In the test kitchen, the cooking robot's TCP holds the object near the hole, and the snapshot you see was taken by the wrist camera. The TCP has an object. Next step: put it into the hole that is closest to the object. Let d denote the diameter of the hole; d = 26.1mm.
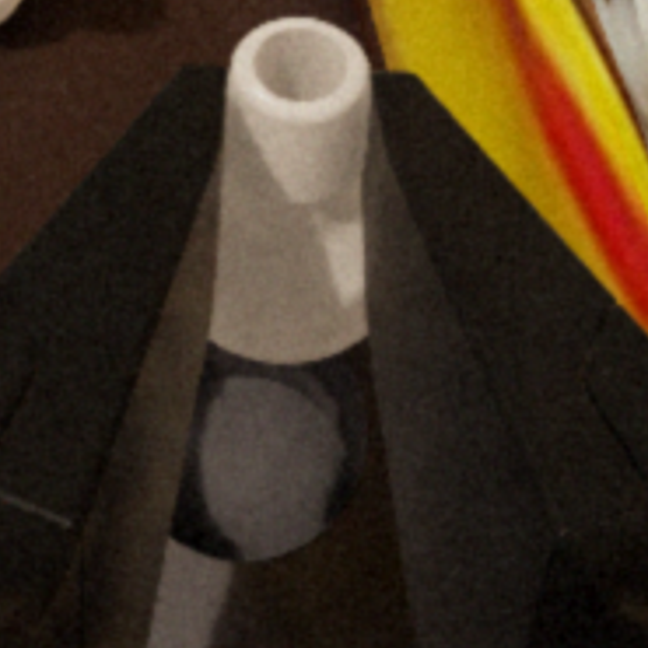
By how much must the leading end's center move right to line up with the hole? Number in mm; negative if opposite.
-2.4

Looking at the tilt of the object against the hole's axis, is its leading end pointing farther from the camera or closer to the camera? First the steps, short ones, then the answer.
If it were straight, the object would be seen about 31° from end-on
It's seen about 33° from end-on
Its rear end leans 33 - 31 = 2° farther from the camera, so its leading end points closer to the camera
Final answer: Closer

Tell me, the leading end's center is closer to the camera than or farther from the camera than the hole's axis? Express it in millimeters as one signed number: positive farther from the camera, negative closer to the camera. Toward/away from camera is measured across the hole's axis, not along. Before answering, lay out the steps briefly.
Leading end at (283, 249), hole at (245, 423)
Gap along the axis ≈ 19.6 mm
Pushed straight in, it lands at (274, 344)
Its miss has a component of 80.9 px farther from the camera
Scale that way ≈ 9.16 px/mm
Offset = 80.9 / 9.16 = 8.8 mm
Final answer: 8.8
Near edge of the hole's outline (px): (233, 561)
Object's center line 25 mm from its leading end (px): (298, 88)
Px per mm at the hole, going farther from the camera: 9.7
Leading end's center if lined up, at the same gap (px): (252, 331)
